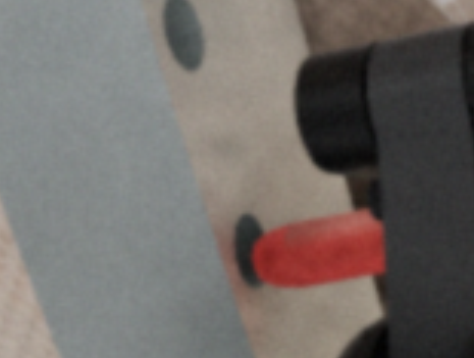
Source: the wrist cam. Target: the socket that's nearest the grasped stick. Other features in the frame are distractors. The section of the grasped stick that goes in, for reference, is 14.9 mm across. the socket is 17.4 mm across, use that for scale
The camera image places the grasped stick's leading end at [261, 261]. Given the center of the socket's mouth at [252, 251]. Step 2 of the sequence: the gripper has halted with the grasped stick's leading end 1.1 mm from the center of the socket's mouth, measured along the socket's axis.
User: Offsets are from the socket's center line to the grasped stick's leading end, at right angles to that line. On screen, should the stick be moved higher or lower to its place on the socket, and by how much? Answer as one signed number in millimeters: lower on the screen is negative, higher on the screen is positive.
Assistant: +2.5 mm

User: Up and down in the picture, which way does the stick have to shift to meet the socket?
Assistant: Up

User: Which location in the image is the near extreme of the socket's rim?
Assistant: [234, 253]

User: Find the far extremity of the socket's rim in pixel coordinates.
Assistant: [268, 249]

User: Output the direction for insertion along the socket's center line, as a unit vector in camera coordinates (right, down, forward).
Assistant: [-0.90, 0.22, 0.37]

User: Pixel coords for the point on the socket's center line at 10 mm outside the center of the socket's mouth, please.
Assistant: [292, 245]

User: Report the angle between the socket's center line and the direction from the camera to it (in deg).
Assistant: 64°

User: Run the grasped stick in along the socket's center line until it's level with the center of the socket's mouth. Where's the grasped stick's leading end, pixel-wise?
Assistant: [256, 261]

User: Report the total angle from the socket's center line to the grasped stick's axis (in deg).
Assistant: 1°
